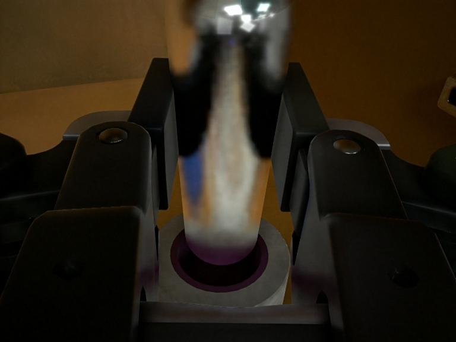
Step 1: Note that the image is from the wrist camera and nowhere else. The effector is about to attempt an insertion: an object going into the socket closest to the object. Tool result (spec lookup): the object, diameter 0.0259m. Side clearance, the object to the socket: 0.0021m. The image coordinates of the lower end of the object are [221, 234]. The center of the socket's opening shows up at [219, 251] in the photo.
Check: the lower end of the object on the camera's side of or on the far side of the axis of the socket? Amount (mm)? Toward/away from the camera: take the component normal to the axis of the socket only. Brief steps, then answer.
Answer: Bottom at [221, 234], socket at [219, 251]
Gap along the axis ≈ 4.2 mm
Pushed straight in, it lands at [221, 242]
Its miss has a component of 9.4 px away from the camera
Scale that way ≈ 2.05 px/mm
Offset = 9.4 / 2.05 = 4.6 mm
So: 4.6 mm to the far side
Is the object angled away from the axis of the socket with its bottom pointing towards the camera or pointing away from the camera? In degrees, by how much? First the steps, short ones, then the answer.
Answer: If it were straight, the object would be seen about 45° from end-on
It's seen about 31° from end-on
Its top leans 45 - 31 = 14° towards the camera, so its bottom points away from the camera
So: 14° away
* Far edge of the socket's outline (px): [220, 222]
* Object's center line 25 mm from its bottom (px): [223, 192]
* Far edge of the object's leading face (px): [222, 205]
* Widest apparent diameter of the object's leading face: 71 px
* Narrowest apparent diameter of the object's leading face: 61 px
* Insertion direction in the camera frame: [-0.04, 0.81, 0.59]
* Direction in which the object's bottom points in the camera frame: [-0.03, 0.64, 0.76]
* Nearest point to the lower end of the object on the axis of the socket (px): [219, 243]
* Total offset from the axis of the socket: 4.6 mm
